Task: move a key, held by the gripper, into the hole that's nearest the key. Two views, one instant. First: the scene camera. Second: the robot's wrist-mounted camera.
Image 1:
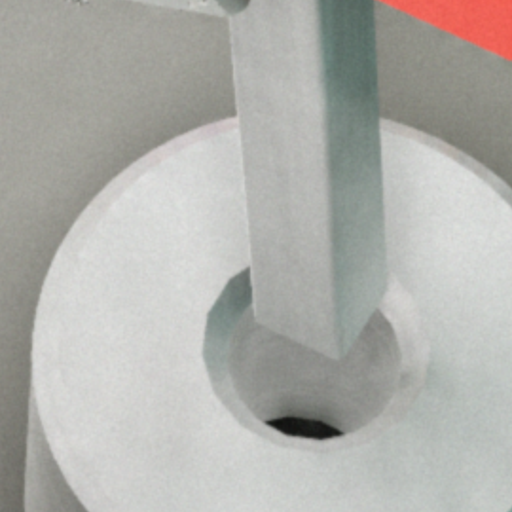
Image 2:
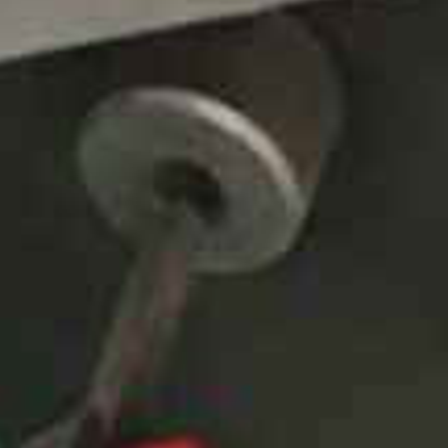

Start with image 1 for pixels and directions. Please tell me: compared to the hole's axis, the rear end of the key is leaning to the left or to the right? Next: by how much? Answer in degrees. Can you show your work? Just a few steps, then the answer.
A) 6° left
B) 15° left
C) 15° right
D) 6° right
Leading end at [321, 305]
30 mm back along its center line: [307, 96]
If it were straight, that would be at [347, 130]
The difference has a component of 44.9 px to the left
At about 13.7 px/mm, that's 44.9 / 13.7 = 3.3 mm
Its rear end leans asin(3.3 / 30) = 6° that way, so its leading end points to the right
Answer: A

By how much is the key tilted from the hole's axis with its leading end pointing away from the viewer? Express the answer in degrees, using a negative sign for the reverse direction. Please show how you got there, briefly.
Leading end at [321, 305]
30 mm back along its center line: [307, 96]
If it were straight, that would be at [347, 130]
The difference has a component of 28.6 px away from the viewer
At about 12.17 px/mm, that's 28.6 / 12.17 = 2.4 mm
Its rear end leans asin(2.4 / 30) = 5° that way, so its leading end points toward the viewer
Answer: -5

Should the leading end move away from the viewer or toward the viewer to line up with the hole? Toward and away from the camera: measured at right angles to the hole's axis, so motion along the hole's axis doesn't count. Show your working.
Image 1: leading end at [321, 305], hole at [316, 349]
Image 2: leading end at [180, 216], hole at [182, 194]
Let g be the gap along the axis, d the offset away from image 1's camera, and s the offset to the right in image 1
s ≈ -0.1 mm
In image 1 it looks 3.4 mm out along the axis: 0.43 g + 0.9 d = 3.4
In image 2 it looks 3.7 mm out along the axis: 0.76 g + 0.17 d + 0.63 s = 3.7
Solving: g = 4.6 mm, d = 1.6 mm
Answer: Toward

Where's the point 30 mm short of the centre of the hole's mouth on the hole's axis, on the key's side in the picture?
[342, 177]

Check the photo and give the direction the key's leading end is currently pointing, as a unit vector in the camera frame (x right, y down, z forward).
[-0.01, 0.49, 0.87]

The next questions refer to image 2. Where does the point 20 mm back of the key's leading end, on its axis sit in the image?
[154, 298]

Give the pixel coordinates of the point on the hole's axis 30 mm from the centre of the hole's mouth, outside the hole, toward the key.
[121, 316]

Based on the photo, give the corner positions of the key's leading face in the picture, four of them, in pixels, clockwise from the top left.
[150, 207], [186, 194], [210, 226], [175, 237]

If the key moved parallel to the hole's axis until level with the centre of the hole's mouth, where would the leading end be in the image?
[189, 199]

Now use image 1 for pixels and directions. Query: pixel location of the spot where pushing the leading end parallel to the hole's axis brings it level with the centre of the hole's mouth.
[317, 330]
